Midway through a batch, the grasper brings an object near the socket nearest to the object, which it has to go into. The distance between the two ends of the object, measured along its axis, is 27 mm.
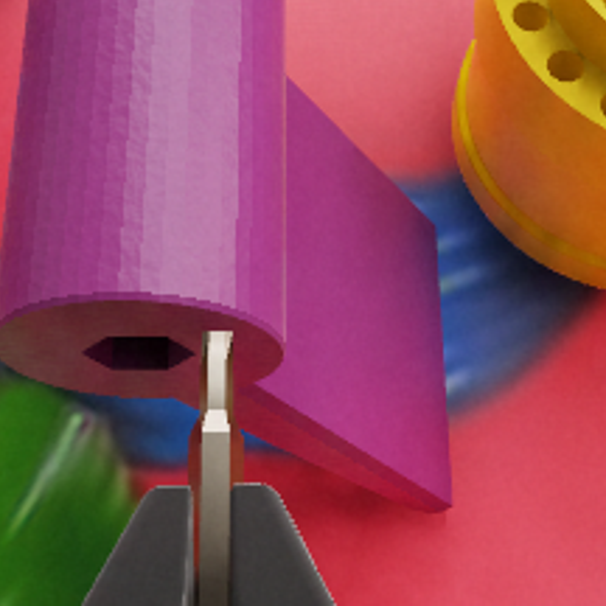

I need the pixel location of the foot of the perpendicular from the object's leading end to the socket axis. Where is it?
(138, 359)

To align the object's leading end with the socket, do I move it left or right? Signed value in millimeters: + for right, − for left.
-6.9

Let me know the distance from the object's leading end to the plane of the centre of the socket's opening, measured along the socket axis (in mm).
0.6

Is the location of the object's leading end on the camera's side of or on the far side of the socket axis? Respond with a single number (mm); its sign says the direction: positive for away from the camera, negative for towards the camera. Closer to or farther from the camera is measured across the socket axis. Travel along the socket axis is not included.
-7.8

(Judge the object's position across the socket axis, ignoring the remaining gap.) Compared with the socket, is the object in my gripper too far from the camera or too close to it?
It's too close to the camera.

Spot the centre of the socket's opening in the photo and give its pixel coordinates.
(138, 353)

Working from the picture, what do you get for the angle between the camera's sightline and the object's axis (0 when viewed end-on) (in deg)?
71

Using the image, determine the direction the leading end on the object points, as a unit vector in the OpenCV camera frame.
[0.01, -0.87, 0.49]

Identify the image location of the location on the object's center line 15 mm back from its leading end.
(215, 513)

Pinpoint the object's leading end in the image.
(217, 332)

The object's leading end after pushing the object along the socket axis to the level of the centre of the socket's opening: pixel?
(217, 325)
